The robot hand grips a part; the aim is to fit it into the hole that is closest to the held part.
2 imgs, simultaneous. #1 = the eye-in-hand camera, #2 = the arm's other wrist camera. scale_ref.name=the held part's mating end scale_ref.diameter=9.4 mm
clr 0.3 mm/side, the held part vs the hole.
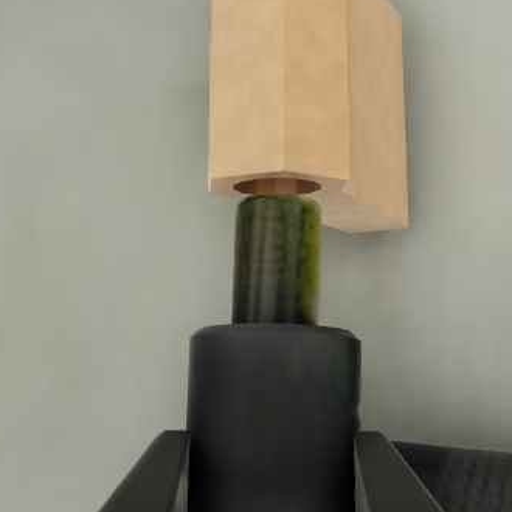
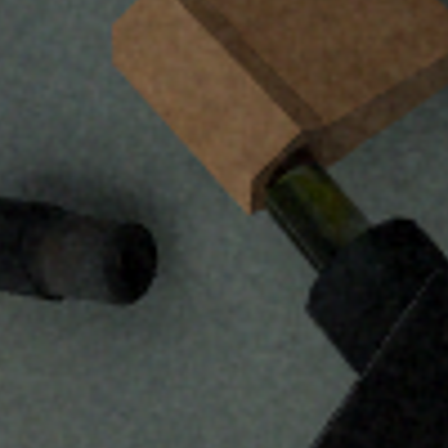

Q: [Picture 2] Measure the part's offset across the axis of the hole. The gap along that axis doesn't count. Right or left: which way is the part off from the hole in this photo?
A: It's off to the left.
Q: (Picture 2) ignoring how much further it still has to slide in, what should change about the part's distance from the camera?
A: make it farther
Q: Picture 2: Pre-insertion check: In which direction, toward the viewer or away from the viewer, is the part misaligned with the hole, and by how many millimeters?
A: Toward the viewer, 2.5 mm
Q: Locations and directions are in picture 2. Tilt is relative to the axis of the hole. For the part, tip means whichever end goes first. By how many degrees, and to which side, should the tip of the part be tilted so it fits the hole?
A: 2° to the left
